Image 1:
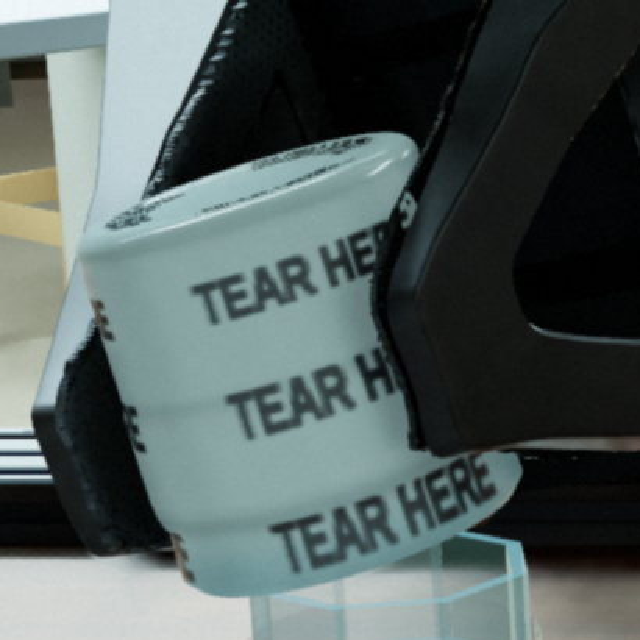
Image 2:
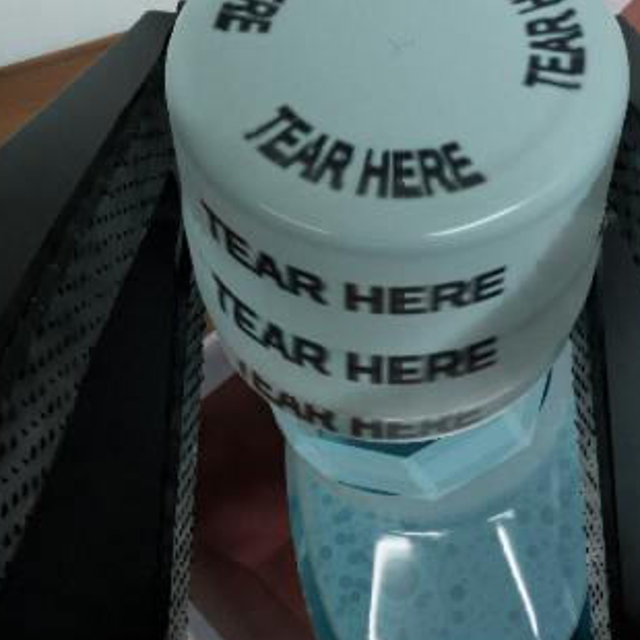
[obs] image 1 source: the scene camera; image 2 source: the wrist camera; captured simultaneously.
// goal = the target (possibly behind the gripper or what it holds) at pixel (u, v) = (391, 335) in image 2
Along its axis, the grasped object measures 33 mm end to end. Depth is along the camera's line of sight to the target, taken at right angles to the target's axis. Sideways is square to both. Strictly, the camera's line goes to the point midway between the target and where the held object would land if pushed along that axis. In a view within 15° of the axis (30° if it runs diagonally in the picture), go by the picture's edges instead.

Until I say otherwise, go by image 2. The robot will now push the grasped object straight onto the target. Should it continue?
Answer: Not yet. Tilt the grasped object's back end 14 degrees to the left, pivoting on its bottom. Shift the grasped object 3 mm to the left and 3 mm nearer to the camera. Then guide it straight on.
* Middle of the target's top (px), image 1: (387, 566)
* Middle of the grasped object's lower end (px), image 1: (355, 533)
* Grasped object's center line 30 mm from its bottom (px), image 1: (251, 212)
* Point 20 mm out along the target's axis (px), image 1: (372, 349)
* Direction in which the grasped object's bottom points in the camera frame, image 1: [0.29, 0.92, 0.26]
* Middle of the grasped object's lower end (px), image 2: (393, 282)
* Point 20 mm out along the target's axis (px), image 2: (332, 241)
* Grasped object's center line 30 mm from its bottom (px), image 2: (397, 68)
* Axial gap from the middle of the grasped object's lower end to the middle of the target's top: 4 mm
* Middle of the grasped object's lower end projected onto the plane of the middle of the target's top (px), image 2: (403, 299)
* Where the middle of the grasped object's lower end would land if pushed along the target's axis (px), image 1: (358, 576)

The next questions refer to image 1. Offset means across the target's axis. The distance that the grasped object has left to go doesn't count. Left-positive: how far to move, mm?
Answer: -3 mm
